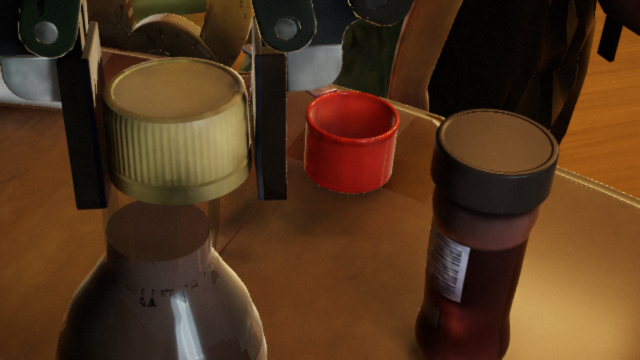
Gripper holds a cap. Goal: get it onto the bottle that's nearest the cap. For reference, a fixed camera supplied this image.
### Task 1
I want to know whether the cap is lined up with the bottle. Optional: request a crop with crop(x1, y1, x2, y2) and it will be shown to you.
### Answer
crop(70, 30, 350, 310)
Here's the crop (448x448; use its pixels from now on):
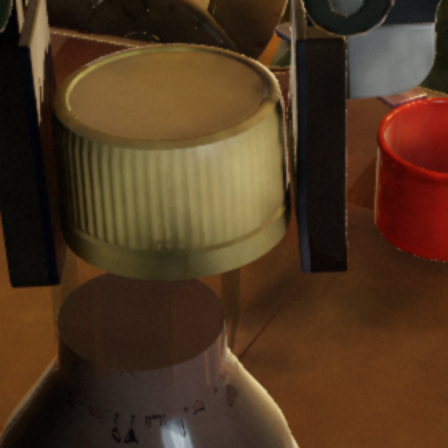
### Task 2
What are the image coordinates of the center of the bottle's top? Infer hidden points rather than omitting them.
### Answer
[145, 238]
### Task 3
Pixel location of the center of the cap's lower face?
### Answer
[176, 217]
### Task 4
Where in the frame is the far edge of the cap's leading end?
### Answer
[175, 160]
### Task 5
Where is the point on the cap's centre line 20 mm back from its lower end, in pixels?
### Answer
[168, 94]
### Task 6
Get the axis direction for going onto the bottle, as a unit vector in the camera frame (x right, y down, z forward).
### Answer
[-0.06, 0.81, 0.58]
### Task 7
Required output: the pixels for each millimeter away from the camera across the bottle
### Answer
4.0
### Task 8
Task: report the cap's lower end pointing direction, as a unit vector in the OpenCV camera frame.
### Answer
[-0.01, 0.85, 0.53]
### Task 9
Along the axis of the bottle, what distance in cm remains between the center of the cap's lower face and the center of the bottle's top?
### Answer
0.2 cm
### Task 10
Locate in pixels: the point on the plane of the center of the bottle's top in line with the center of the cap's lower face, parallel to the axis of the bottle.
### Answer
[177, 230]
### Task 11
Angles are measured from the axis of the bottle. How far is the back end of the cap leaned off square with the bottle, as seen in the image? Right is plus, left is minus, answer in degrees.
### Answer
-3°
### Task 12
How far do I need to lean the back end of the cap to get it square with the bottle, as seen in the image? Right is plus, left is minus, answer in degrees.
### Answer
3°
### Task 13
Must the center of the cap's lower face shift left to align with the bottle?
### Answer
Yes
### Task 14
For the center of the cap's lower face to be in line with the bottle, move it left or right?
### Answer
Left
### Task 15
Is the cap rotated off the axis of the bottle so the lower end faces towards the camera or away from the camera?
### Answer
Towards
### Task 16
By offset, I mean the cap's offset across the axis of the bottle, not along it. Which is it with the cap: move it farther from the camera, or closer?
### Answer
Move it closer to the camera, 2 mm.
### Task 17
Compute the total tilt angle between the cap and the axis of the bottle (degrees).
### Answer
5°
